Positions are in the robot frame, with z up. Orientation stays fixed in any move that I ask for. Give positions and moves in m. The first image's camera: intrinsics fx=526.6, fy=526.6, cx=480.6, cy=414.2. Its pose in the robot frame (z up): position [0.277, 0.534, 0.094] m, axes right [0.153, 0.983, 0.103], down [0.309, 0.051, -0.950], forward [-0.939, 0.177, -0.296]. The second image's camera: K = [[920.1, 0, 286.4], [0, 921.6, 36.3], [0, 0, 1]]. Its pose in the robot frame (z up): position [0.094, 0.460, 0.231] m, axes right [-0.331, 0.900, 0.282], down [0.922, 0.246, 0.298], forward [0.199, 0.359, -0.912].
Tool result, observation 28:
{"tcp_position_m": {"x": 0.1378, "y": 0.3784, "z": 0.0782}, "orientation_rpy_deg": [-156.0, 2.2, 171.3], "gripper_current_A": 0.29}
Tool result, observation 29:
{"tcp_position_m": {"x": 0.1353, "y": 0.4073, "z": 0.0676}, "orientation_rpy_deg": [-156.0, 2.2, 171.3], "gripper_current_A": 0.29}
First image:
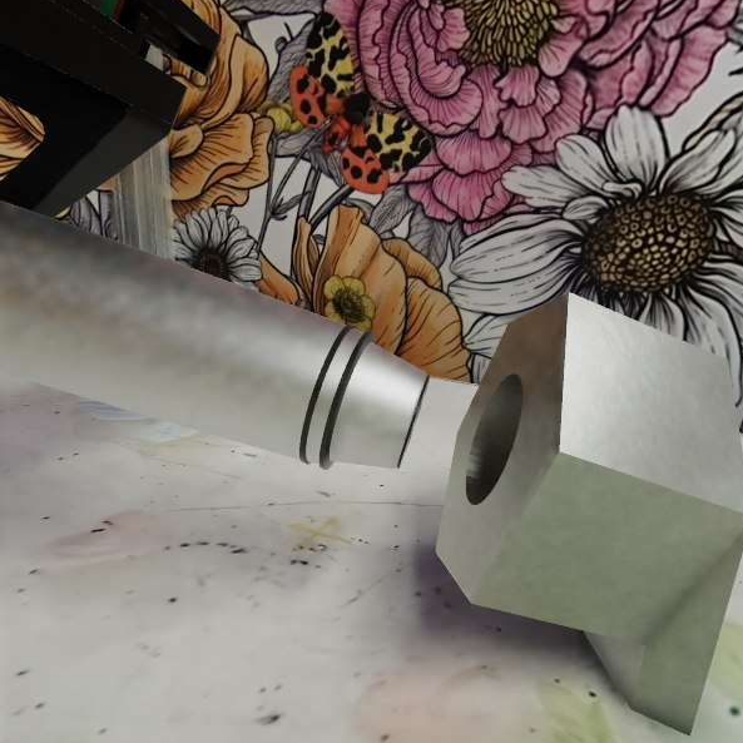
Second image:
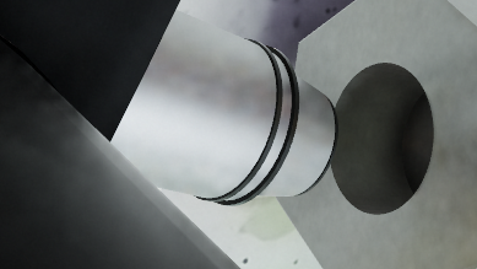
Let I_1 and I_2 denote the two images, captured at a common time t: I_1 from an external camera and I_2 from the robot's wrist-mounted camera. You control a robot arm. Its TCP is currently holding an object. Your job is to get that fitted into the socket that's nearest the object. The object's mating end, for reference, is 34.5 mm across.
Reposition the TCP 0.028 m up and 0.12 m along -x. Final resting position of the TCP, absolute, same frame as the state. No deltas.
{"x": 0.0153, "y": 0.4073, "z": 0.0956}

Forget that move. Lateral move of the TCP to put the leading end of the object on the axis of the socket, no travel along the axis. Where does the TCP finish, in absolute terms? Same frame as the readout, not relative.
{"x": 0.1315, "y": 0.4076, "z": 0.0686}
